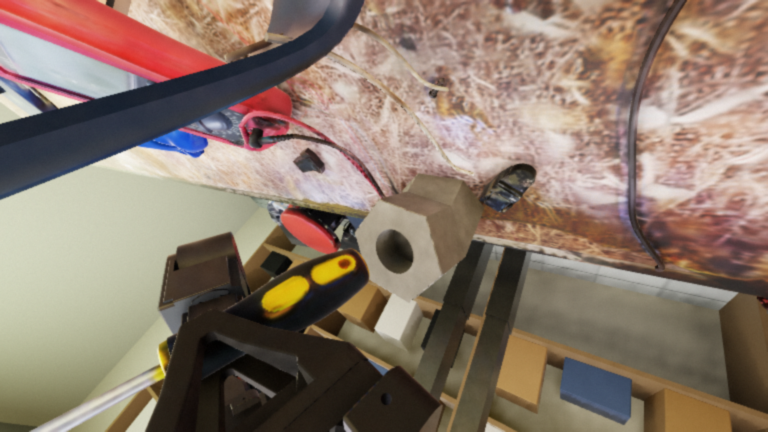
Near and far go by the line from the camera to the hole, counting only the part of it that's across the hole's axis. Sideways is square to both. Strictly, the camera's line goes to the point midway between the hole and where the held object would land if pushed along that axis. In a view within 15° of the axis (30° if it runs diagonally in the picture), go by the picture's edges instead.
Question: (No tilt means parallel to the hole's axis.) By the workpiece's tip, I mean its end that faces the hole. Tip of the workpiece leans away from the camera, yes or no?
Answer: No
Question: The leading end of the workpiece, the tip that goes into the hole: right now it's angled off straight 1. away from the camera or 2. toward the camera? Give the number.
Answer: 2
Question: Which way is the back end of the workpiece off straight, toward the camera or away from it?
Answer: Away from the camera, by 17°.
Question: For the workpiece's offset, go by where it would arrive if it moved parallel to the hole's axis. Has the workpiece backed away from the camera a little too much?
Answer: No
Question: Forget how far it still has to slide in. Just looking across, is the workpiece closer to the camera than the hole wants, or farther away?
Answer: closer
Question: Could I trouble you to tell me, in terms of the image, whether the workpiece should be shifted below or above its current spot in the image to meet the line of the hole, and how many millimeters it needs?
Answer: Below, 2 mm
